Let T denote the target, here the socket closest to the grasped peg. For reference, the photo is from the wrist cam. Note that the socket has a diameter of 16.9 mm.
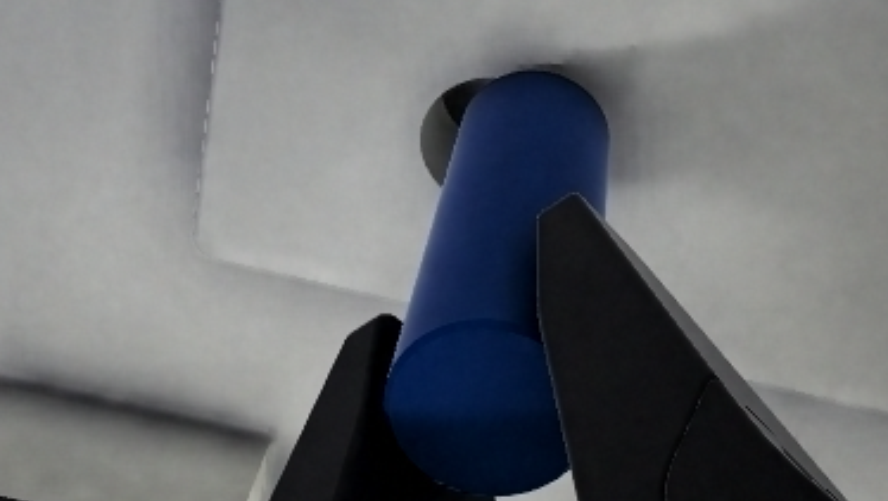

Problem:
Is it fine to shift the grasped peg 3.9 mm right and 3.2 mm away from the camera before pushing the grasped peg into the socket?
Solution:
Not yet. That move goes the wrong way. Swing the grasped peg's back end 5 degrees away from the camera, pivoting on its leading end. Move the grasped peg 3.9 mm left and 3.2 mm away from the camera. Then guide it straight in.

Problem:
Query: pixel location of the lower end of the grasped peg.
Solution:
[534, 137]

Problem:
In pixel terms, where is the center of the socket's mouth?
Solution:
[496, 146]

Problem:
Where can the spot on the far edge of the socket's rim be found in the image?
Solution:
[482, 209]

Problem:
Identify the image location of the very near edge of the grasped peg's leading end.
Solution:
[550, 70]

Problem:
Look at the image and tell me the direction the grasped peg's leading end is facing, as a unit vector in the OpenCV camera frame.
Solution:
[0.06, -0.37, 0.93]

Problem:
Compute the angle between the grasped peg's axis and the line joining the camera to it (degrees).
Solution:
26

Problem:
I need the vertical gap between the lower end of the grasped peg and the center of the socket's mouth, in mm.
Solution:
1.8

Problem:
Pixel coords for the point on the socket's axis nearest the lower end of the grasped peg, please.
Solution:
[494, 154]

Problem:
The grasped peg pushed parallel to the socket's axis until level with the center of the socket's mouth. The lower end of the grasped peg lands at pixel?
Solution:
[536, 129]

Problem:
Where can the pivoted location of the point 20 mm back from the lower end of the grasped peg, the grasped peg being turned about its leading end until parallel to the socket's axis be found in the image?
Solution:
[514, 241]

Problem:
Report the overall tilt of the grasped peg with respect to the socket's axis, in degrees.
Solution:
5

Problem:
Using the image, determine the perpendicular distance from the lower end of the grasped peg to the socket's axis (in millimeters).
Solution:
5.1
